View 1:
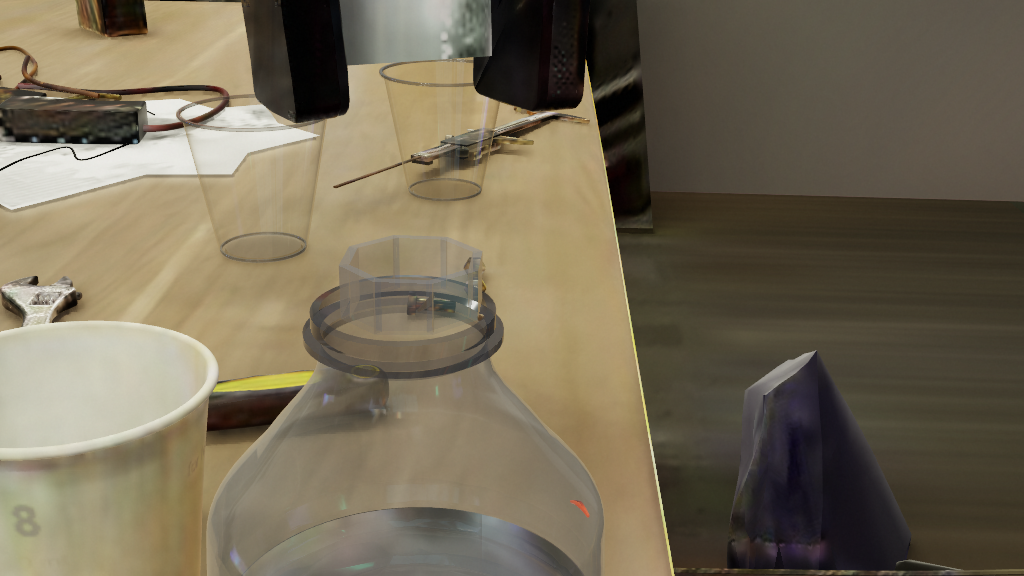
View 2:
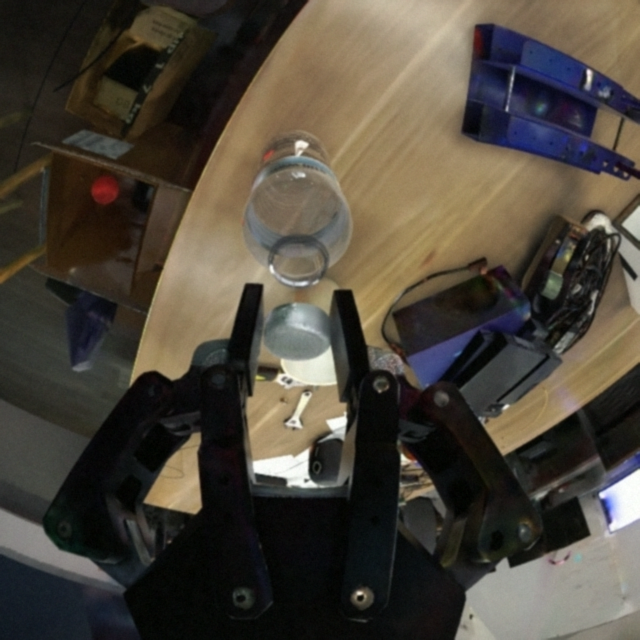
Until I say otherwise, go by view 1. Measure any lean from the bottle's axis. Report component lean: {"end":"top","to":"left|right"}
{"end":"top","to":"left"}

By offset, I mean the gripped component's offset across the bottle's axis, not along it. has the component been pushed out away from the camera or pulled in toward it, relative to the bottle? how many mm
pushed out away from the camera, 3.9 mm

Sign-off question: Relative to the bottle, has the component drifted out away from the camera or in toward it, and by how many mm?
Out away from the camera, 3.9 mm

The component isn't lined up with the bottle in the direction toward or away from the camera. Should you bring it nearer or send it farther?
Nearer

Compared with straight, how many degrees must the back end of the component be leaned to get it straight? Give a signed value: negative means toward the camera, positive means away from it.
-11°

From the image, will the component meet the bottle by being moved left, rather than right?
No
